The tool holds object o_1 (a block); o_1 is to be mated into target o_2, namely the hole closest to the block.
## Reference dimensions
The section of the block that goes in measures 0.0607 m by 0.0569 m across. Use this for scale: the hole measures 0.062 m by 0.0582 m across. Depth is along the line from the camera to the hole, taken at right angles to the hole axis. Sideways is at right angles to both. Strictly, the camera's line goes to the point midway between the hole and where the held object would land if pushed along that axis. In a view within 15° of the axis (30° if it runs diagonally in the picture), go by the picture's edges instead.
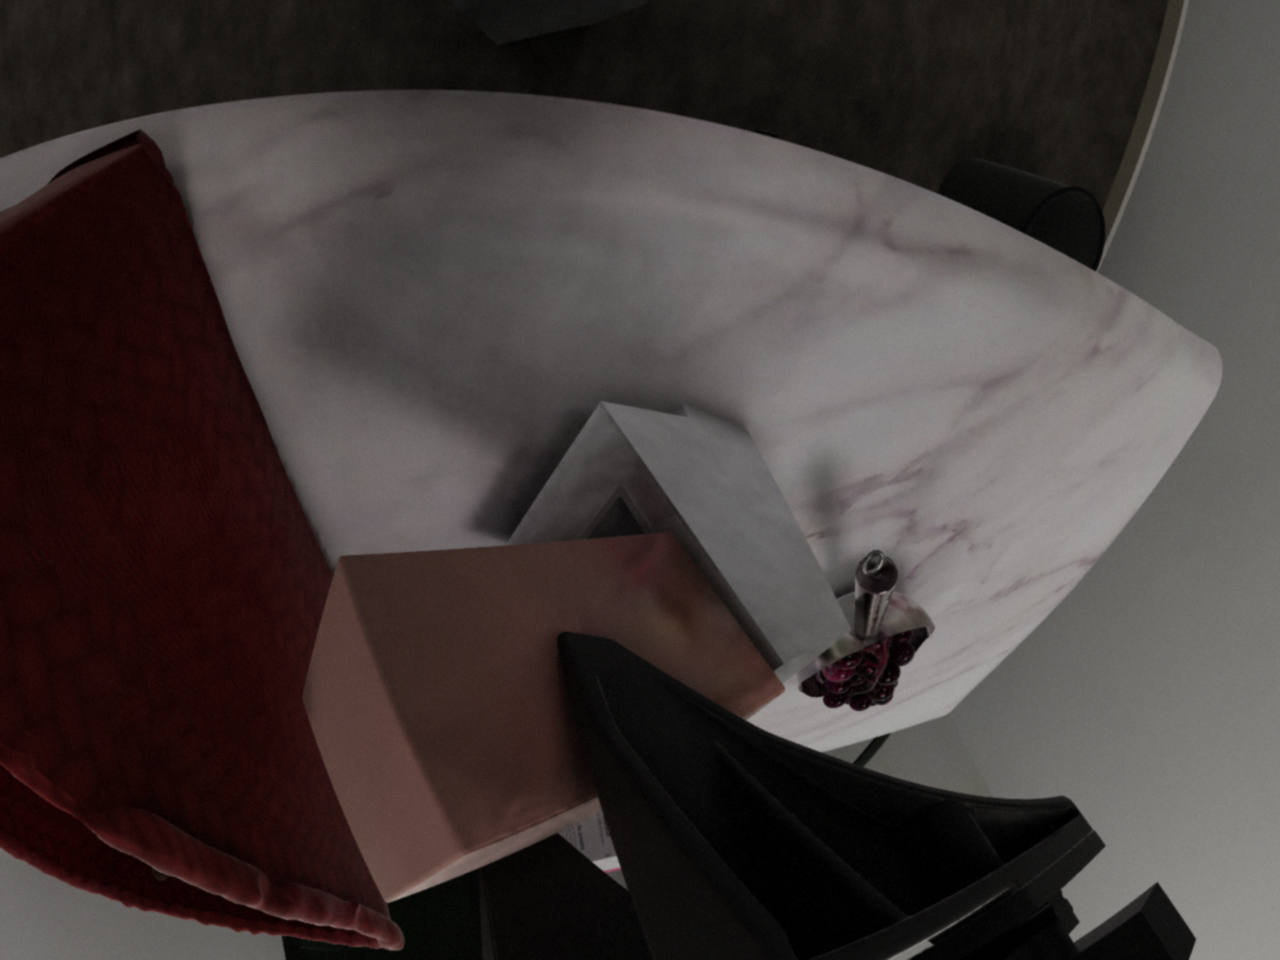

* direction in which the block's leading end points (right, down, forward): [0.66, 0.01, 0.75]
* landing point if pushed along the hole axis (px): [668, 663]
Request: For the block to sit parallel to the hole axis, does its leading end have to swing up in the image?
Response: no
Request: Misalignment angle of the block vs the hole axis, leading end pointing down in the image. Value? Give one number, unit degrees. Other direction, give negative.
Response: -2
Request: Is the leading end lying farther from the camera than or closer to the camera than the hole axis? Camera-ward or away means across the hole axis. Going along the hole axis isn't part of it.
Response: closer
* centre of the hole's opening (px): [612, 622]
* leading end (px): [666, 664]
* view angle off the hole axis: 47°
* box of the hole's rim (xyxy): [536, 495, 717, 735]
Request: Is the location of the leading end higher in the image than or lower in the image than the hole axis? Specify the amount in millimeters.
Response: lower, 17.4 mm
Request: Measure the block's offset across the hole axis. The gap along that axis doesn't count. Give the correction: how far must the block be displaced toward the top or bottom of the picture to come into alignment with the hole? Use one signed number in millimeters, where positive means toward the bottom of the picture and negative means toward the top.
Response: -17.4 mm
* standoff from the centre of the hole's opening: 1.0 mm
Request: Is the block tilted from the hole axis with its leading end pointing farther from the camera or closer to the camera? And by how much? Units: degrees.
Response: farther, 1°
